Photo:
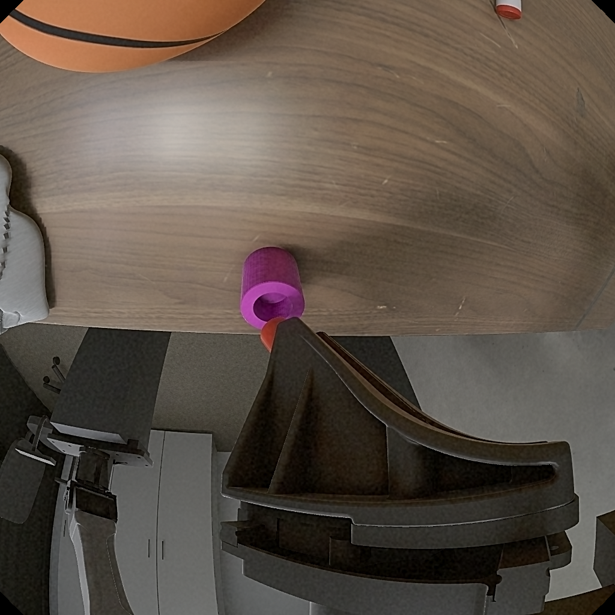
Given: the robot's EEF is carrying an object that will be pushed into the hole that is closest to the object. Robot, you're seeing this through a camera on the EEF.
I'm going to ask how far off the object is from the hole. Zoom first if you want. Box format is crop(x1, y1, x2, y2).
crop(240, 280, 340, 380)
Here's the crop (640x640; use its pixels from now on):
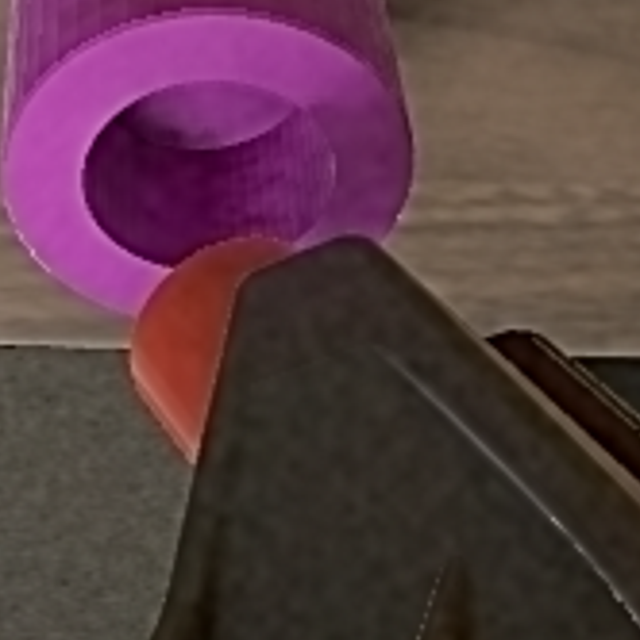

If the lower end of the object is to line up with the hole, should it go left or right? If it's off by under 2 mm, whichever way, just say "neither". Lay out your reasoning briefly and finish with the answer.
Leading end at (229, 330), hole at (208, 180)
Gap along the axis ≈ 19.0 mm
Pushed straight in, it lands at (217, 181)
Its miss has a component of 8.5 px right
Scale that way ≈ 11.09 px/mm
Offset = 8.5 / 11.09 = 0.8 mm
Answer: neither

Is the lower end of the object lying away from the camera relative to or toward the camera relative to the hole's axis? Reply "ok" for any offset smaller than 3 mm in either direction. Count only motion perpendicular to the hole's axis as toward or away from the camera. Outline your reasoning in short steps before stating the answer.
Leading end at (229, 330), hole at (208, 180)
Gap along the axis ≈ 19.0 mm
Pushed straight in, it lands at (217, 181)
Its miss has a component of 1.6 px away from the camera
Scale that way ≈ 8.33 px/mm
Offset = 1.6 / 8.33 = 0.2 mm
Answer: ok

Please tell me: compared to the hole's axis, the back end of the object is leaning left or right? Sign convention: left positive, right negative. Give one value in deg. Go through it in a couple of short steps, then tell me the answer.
Leading end at (229, 330)
10 mm back along its center line: (281, 394)
If it were straight, that would be at (237, 420)
The difference has a component of 46.4 px right
At about 12.7 px/mm, that's 46.4 / 12.7 = 3.7 mm
Its back end leans asin(3.7 / 10) = 22° that way, so its leading end points left
Answer: -22

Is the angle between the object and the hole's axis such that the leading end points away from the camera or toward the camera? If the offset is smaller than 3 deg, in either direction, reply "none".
away

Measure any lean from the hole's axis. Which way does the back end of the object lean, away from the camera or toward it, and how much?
Toward the camera, 11 degrees.
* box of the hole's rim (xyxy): [81, 80, 335, 271]
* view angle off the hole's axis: 41 deg
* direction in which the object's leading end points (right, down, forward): [-0.49, -0.44, 0.75]
